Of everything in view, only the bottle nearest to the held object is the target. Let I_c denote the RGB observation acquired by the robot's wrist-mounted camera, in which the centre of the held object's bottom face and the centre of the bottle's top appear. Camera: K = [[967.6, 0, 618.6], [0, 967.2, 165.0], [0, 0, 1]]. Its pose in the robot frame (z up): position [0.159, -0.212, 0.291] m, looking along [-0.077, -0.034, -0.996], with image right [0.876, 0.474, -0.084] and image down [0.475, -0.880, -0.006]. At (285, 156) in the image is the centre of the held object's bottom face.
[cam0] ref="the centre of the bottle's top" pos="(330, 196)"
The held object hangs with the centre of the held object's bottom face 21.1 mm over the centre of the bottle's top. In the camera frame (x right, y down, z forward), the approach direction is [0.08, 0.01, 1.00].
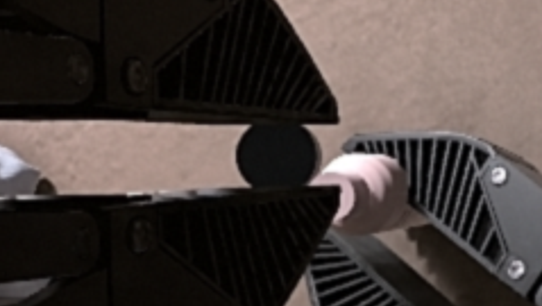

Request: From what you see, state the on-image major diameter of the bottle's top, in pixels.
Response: 49 px

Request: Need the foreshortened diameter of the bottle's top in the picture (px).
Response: 47 px

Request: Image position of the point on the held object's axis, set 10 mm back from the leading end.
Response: (279, 156)

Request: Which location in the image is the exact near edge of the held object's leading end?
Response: (322, 156)

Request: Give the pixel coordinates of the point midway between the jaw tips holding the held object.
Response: (281, 155)

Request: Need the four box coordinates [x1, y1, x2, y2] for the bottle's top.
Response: [306, 171, 354, 220]

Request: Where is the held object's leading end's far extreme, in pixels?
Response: (246, 157)

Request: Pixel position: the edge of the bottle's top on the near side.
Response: (354, 196)

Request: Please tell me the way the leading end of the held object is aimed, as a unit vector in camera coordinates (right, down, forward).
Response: [-0.22, 0.00, 0.98]

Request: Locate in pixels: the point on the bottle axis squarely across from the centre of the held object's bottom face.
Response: (292, 199)

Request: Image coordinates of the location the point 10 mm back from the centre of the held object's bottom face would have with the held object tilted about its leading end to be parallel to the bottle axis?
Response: (263, 156)

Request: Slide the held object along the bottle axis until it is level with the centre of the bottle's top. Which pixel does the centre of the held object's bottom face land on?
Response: (323, 158)

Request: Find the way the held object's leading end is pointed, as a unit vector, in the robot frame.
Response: [-0.26, -0.14, -0.95]

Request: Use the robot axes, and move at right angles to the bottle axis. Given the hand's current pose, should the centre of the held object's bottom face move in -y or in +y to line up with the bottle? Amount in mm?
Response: -y, 7.1 mm

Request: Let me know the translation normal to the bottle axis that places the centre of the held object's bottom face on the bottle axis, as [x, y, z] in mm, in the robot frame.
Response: [5.6, -7.1, 0.0]

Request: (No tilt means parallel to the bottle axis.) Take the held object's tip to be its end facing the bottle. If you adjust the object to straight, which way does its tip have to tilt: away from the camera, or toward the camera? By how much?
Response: Toward the camera, 17 degrees

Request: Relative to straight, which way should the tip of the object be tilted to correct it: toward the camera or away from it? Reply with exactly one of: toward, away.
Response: toward

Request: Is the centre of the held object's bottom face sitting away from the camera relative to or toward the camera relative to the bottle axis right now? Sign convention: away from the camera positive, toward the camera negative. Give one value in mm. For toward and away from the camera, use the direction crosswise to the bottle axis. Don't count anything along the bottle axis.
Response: 1.5

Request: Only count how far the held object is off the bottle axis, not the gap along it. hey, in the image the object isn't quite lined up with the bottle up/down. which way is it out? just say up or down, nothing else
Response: up

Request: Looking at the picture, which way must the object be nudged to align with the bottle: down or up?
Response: Down
